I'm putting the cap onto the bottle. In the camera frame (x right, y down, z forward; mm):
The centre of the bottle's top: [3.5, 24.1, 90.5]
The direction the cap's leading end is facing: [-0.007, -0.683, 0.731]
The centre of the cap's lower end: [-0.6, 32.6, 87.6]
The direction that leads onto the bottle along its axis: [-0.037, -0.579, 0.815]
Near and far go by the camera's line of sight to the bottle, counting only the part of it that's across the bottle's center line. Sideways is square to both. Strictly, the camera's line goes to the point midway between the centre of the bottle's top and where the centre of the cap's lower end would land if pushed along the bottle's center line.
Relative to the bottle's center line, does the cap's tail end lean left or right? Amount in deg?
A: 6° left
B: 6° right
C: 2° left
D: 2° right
C
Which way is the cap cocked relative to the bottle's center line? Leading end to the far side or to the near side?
Near side
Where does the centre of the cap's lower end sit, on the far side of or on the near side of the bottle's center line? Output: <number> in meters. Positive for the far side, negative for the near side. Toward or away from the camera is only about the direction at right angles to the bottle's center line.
0.005
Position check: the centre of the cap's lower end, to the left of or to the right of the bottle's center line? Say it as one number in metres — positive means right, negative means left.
-0.005
